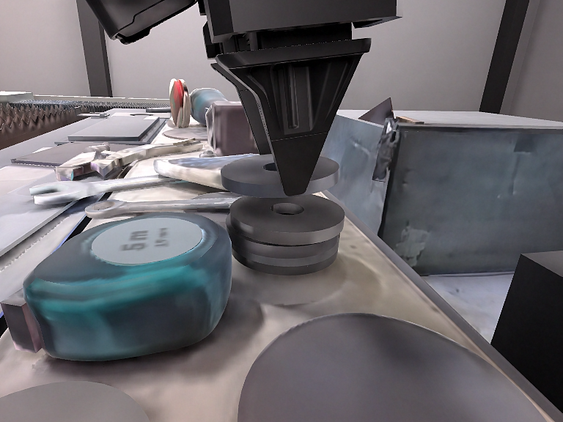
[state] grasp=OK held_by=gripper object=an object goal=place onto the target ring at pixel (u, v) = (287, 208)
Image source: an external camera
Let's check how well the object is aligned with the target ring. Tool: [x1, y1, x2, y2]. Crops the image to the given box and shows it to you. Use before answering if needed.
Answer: [200, 90, 430, 320]
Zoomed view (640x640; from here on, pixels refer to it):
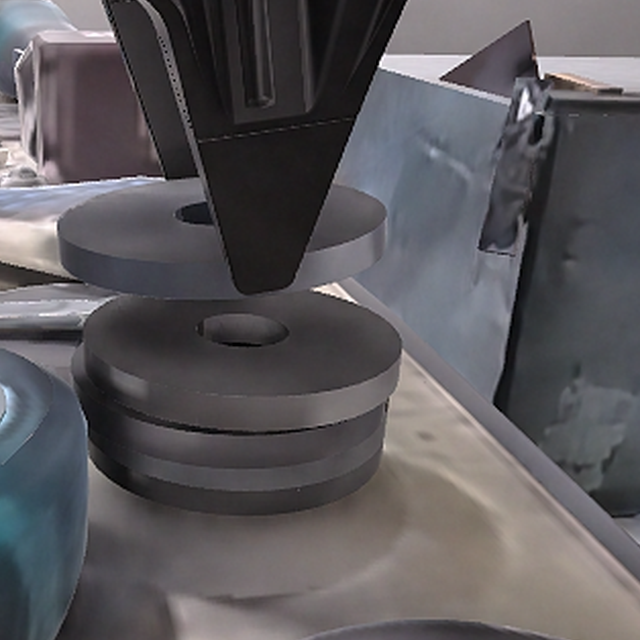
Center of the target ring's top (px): (242, 329)
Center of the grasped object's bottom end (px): (222, 244)
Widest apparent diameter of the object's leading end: 325 px
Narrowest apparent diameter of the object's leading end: 95 px
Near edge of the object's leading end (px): (218, 299)
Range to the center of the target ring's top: 22.0 cm
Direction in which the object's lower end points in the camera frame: [0.04, 0.92, 0.38]
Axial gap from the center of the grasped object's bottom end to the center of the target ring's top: 19.4 mm
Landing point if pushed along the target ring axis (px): (219, 323)
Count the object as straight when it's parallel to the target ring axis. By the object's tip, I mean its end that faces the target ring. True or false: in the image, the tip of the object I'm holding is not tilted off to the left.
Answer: True
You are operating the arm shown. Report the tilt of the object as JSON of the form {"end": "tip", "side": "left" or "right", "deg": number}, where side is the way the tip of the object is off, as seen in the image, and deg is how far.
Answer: {"end": "tip", "side": "right", "deg": 5}
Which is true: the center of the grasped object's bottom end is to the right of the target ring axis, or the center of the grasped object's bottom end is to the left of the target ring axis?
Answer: Left
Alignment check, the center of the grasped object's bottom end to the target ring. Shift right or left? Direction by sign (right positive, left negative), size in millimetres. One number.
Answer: 5.6
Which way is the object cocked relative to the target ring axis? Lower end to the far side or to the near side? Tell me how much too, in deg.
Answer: Far side, 1°
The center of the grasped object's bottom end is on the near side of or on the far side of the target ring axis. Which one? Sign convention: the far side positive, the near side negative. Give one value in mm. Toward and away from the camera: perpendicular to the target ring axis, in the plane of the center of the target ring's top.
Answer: 3.4
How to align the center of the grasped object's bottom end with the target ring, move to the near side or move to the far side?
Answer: Near side
